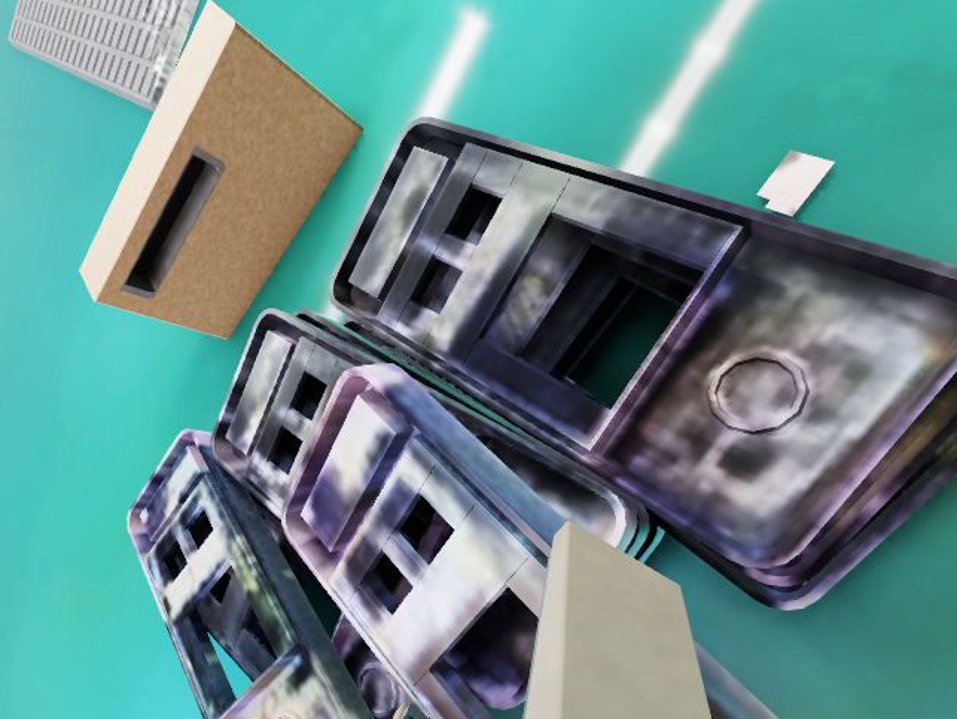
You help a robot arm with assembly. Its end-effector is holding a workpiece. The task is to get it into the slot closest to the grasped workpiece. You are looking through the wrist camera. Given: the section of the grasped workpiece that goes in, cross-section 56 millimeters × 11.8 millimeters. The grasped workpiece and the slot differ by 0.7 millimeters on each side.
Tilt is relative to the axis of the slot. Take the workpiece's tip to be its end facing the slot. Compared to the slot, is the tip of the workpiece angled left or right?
Left.
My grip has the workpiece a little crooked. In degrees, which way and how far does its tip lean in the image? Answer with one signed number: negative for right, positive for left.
7°
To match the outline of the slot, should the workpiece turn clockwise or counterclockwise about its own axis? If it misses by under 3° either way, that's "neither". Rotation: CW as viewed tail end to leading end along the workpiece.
clockwise
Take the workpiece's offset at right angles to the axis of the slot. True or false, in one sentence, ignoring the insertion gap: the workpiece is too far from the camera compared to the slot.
False, it is not too far from the camera.
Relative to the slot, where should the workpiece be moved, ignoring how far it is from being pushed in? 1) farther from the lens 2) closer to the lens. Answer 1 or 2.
1
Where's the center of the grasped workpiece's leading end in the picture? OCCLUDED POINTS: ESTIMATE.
(325, 443)
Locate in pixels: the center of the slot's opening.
(172, 229)
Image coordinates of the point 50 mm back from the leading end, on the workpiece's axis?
(465, 599)
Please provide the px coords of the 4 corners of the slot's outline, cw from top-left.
(192, 154), (222, 170), (154, 293), (124, 284)
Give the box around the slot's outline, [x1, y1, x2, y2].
[124, 154, 222, 293]
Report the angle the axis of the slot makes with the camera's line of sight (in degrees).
35°
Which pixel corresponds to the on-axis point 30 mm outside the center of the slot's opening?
(201, 272)
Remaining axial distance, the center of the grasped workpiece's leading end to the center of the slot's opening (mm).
130.6 mm
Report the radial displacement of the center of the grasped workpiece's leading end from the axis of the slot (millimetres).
18.8 mm
